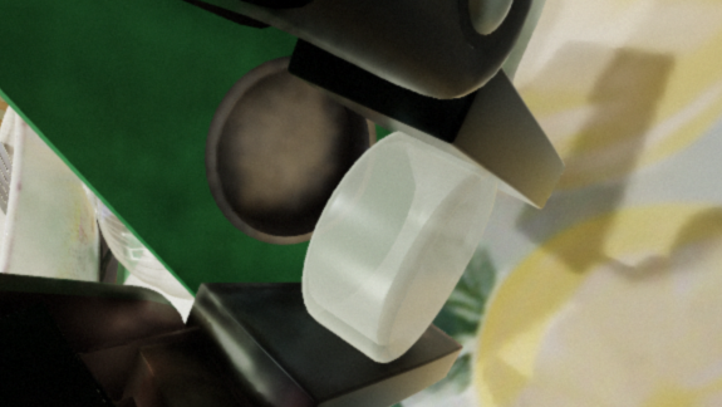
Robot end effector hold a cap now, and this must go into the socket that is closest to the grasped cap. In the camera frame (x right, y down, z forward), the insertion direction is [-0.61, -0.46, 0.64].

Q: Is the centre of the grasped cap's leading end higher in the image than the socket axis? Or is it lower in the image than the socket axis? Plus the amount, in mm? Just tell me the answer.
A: 3.4 mm lower
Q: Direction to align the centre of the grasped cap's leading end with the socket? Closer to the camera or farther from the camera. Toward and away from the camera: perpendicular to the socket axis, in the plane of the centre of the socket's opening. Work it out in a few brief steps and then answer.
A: Leading end at (368, 228), socket at (301, 159)
Gap along the axis ≈ 27.6 mm
Pushed straight in, it lands at (277, 166)
Its miss has a component of 17.4 px closer to the camera
Scale that way ≈ 4.96 px/mm
Offset = 17.4 / 4.96 = 3.5 mm
Answer: Farther
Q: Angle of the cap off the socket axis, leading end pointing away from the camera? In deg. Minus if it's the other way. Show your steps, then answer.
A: If it were straight, the cap would be seen about 45° from end-on
It's seen about 67° from end-on
Its rear end leans 67 - 45 = 22° farther from the camera, so its leading end points closer to the camera
Answer: -22
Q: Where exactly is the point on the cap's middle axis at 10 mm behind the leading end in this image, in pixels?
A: (431, 263)
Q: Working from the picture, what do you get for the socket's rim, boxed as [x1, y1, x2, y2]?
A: [215, 67, 369, 236]
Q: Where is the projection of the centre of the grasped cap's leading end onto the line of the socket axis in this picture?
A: (396, 217)
